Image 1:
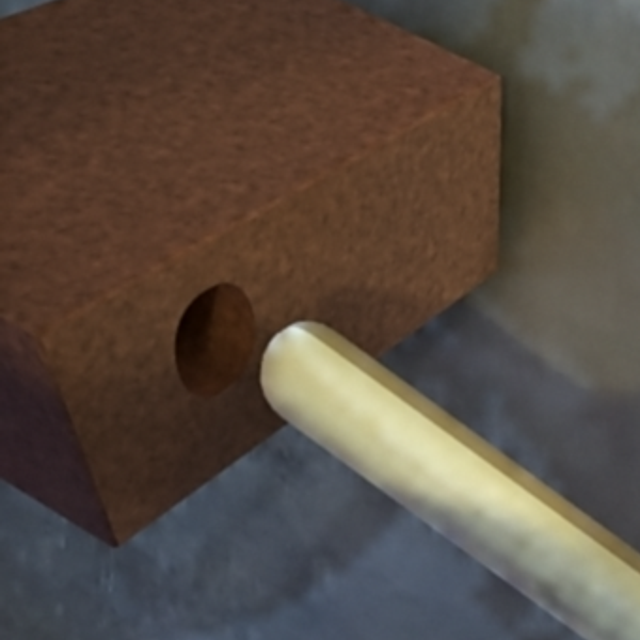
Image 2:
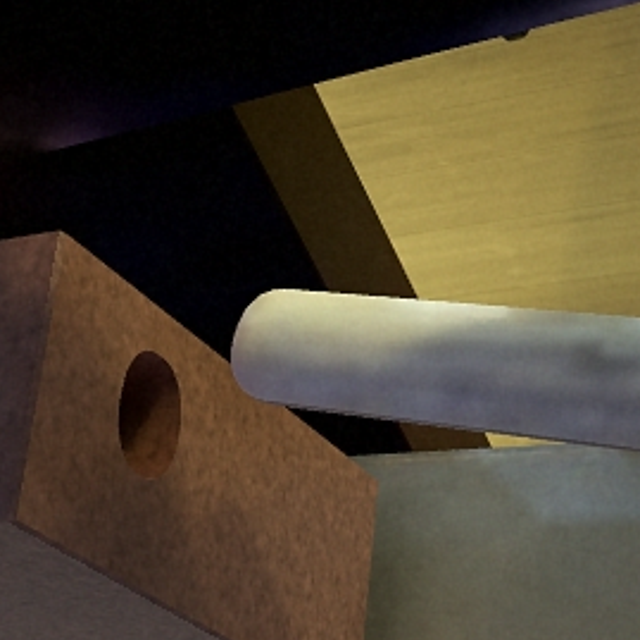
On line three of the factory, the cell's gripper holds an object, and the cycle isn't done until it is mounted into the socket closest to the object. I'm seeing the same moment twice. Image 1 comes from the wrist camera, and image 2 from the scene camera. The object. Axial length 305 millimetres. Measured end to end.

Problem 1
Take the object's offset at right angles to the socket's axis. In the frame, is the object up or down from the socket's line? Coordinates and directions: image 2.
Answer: It's up from the line in the frame.
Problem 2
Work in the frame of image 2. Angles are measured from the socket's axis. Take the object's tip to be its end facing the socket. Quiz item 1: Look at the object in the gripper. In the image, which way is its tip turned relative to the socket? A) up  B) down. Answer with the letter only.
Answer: A
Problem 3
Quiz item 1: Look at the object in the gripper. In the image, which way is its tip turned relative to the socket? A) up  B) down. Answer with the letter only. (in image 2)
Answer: A
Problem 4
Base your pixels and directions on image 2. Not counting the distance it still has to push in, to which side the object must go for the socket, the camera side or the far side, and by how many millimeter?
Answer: To the camera side, 1 mm.
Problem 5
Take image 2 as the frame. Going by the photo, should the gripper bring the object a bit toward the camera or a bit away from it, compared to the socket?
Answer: A bit toward the camera, 1 mm.
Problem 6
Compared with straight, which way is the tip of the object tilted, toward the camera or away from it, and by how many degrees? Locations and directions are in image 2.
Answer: Away from the camera, 4°
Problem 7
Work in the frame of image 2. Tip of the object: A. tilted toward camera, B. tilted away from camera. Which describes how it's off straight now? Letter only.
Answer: B
